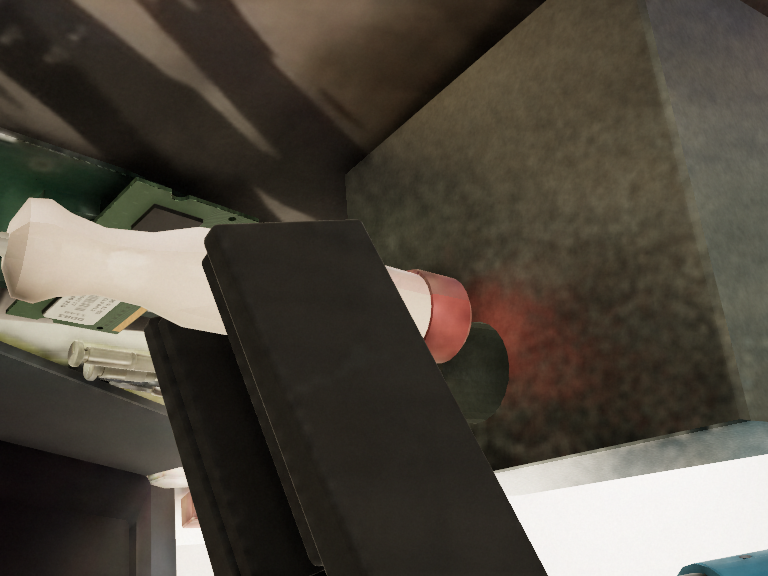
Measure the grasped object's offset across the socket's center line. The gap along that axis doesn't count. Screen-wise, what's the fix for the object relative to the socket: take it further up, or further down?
Take it further down on the screen.

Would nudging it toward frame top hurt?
Yes

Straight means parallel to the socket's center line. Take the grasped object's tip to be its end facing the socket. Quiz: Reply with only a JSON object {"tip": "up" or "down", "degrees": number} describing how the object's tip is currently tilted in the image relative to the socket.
{"tip": "down", "degrees": 1.5}

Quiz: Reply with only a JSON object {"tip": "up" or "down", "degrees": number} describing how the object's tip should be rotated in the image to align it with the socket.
{"tip": "up", "degrees": 1.5}

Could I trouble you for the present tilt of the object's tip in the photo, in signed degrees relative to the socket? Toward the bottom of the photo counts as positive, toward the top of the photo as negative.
+1.5°

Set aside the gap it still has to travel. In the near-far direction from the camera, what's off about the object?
It's too far from the camera.

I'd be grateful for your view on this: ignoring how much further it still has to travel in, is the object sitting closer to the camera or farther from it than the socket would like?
farther

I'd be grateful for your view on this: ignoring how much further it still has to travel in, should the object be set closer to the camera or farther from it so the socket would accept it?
closer
